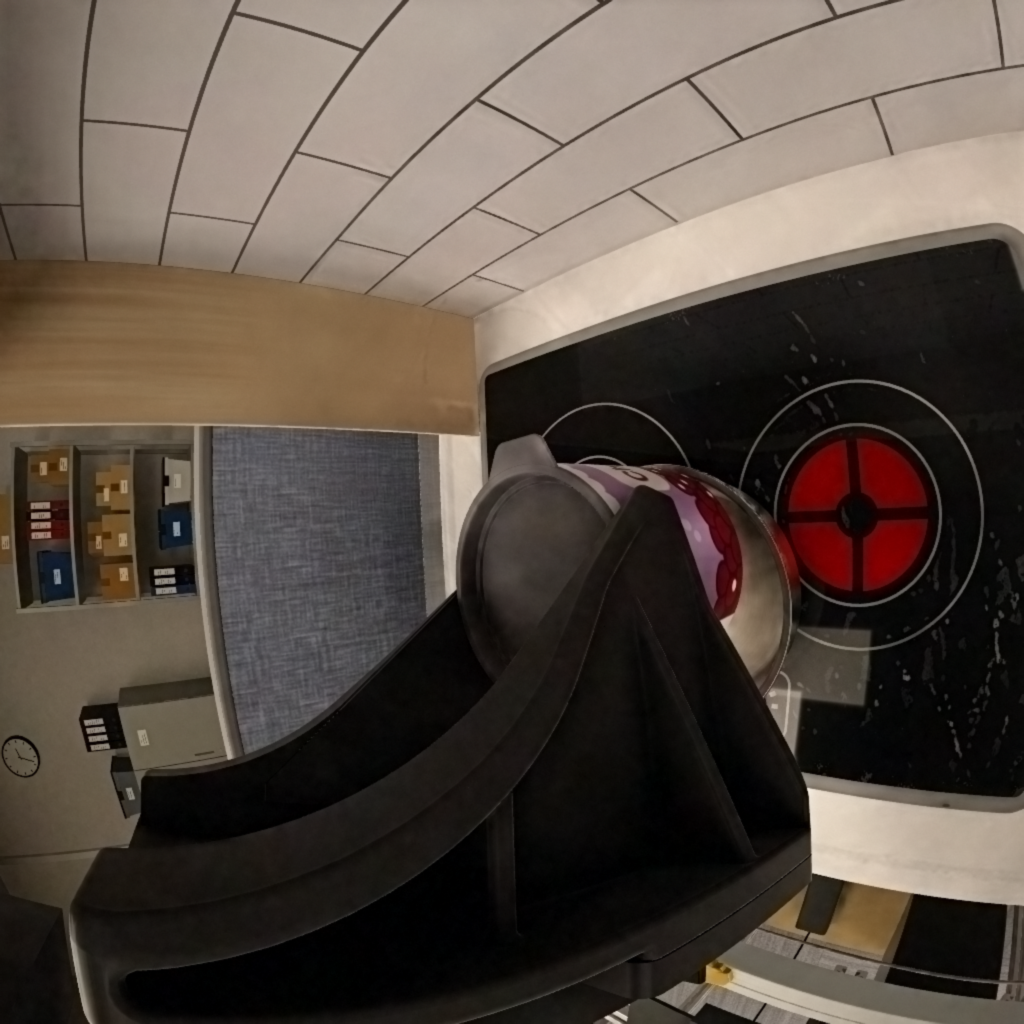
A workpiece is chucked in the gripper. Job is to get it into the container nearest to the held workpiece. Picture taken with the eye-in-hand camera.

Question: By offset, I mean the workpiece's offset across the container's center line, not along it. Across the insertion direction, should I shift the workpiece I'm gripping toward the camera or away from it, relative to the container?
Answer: I should shift it away from the camera.
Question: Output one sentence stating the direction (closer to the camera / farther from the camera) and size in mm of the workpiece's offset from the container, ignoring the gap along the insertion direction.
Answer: The workpiece is 9 mm closer to the camera.
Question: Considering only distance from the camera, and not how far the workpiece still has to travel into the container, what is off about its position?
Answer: It is too close to the camera
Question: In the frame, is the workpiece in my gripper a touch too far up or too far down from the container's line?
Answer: up
